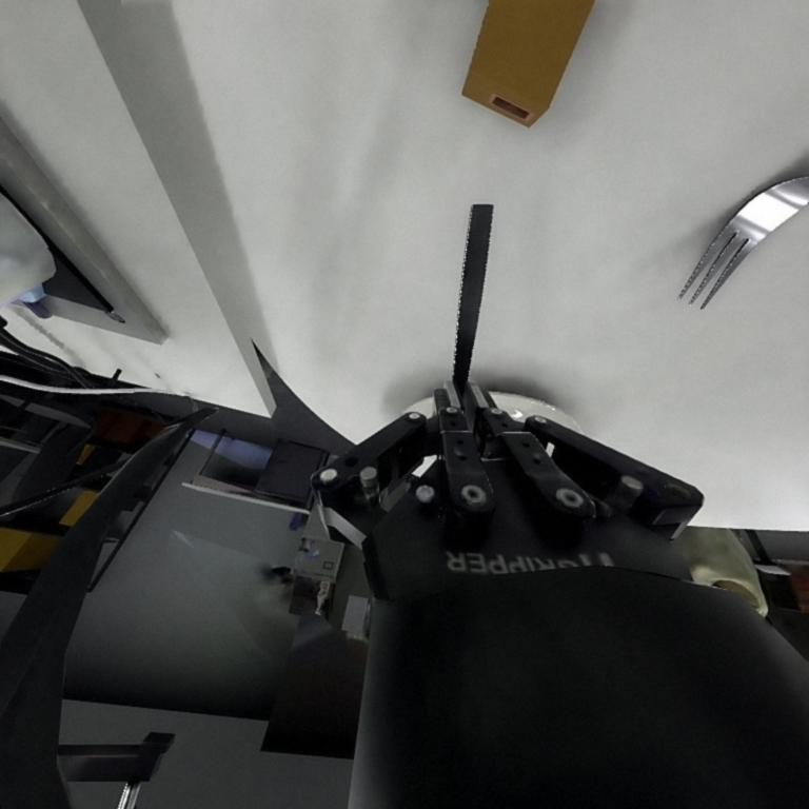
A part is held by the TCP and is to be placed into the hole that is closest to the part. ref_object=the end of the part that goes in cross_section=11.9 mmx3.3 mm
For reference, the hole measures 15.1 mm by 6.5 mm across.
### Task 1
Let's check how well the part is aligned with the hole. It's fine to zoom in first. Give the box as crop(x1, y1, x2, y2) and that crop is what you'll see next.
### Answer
crop(350, 70, 650, 370)
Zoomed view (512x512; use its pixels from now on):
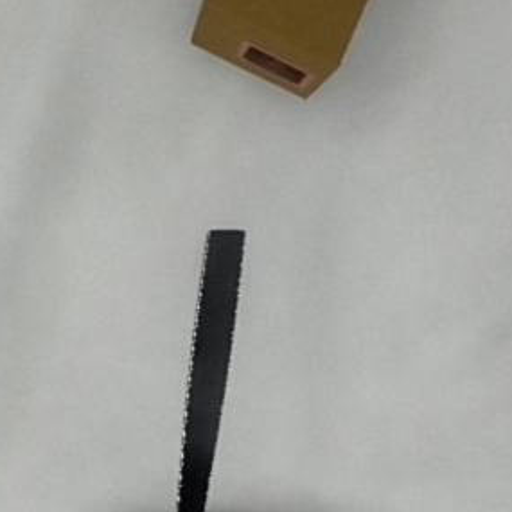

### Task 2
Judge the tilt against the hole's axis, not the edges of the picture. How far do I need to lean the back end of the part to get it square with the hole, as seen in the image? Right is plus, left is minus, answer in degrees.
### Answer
-18°

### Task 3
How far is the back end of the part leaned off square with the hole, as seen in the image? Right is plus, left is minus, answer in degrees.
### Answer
18°

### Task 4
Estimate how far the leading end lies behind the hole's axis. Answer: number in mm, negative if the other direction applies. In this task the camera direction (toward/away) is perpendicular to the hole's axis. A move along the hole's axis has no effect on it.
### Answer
-0.5

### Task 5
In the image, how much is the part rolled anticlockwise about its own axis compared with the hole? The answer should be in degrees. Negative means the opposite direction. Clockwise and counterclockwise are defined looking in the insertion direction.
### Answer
0

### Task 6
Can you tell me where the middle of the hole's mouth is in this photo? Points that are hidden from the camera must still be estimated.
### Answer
[274, 66]

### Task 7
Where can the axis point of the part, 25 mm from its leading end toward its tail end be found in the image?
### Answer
[213, 335]

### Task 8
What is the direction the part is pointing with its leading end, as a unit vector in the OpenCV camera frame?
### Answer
[0.01, -0.88, -0.48]

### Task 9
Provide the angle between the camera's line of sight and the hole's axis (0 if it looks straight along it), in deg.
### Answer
71

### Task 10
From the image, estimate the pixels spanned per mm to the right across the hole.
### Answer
4.3

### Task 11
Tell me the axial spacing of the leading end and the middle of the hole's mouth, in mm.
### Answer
31.2

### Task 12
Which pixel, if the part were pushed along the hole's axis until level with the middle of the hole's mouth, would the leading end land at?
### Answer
[288, 70]
